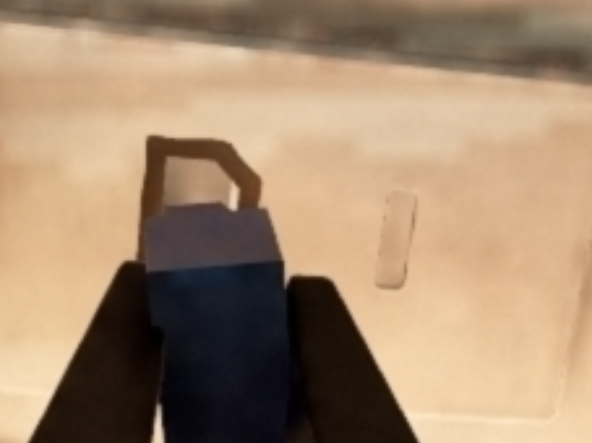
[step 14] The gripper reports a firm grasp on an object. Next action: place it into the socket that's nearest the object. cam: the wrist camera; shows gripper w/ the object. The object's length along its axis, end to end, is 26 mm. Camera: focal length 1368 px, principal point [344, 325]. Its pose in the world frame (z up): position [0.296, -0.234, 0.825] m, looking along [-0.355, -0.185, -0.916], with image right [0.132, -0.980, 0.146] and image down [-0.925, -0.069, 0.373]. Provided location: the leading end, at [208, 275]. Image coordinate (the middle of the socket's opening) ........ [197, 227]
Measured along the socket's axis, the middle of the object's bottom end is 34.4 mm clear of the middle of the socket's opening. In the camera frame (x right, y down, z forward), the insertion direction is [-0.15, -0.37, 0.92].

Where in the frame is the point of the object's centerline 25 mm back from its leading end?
[223, 368]

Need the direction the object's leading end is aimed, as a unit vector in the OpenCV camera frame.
[-0.14, -0.37, 0.92]

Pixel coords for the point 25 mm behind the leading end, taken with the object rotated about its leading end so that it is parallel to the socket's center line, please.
[224, 368]

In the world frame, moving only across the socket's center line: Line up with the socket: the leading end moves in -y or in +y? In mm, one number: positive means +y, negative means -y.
-1.0

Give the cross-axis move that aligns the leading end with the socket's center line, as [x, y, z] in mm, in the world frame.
[-5.4, -1.0, 0.0]

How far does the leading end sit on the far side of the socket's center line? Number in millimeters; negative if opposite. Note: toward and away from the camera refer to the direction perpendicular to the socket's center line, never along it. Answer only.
-5.5

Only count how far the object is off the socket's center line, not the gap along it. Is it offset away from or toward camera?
Toward

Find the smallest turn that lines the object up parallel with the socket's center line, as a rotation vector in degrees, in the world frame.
[0, 0, 0]

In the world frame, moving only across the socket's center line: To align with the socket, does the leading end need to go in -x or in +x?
-x
